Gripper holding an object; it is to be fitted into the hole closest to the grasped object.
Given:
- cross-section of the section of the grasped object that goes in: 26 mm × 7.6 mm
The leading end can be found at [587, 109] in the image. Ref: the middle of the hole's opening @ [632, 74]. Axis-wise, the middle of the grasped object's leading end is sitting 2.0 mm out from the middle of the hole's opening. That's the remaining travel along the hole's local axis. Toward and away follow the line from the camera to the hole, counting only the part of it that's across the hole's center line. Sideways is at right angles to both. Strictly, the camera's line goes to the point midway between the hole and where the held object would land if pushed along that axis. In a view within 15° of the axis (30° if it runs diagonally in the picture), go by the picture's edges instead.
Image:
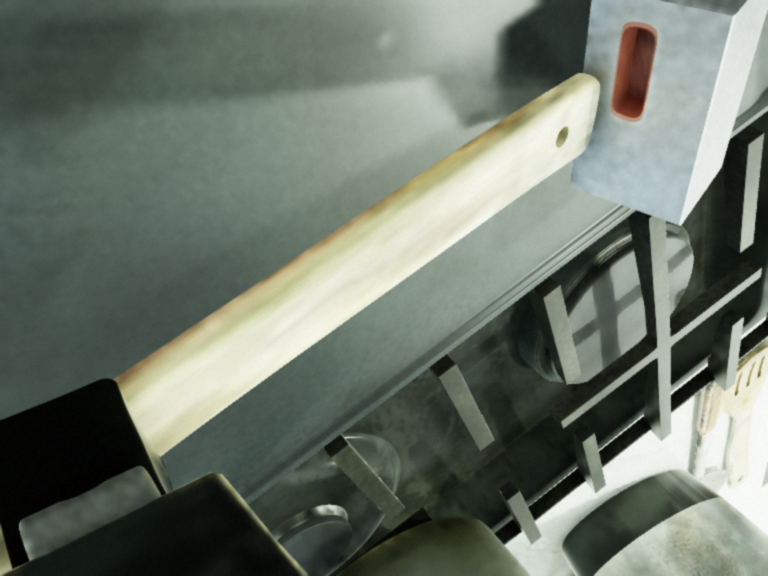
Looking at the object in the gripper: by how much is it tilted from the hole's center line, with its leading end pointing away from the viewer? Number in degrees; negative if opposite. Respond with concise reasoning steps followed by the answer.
If it were straight, the object would be seen about 39° from end-on
It's seen about 34° from end-on
Its tail end leans 39 - 34 = 5° toward the viewer, so its leading end points away from the viewer
=> 5

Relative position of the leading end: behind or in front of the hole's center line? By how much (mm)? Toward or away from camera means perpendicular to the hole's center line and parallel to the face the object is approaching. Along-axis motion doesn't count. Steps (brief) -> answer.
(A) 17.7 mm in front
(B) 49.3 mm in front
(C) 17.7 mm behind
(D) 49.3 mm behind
Leading end at [587, 109], hole at [632, 74]
Gap along the axis ≈ 2.0 mm
Pushed straight in, it lands at [590, 106]
Its miss has a component of 52.6 px away from the viewer
Scale that way ≈ 2.97 px/mm
Offset = 52.6 / 2.97 = 17.7 mm
=> C

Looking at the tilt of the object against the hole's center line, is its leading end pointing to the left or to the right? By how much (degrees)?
Right, 6°

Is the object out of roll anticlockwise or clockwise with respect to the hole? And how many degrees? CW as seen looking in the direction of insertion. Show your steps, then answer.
Across its leading end, its midline runs from [576, 105] to [597, 113]
Matched to the hole, that would run from [576, 105] to [597, 112]
So it's rolled about 1° clockwise
=> Clockwise, 1°
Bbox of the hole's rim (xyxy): [612, 26, 654, 117]
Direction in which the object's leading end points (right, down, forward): [0.64, -0.49, 0.58]
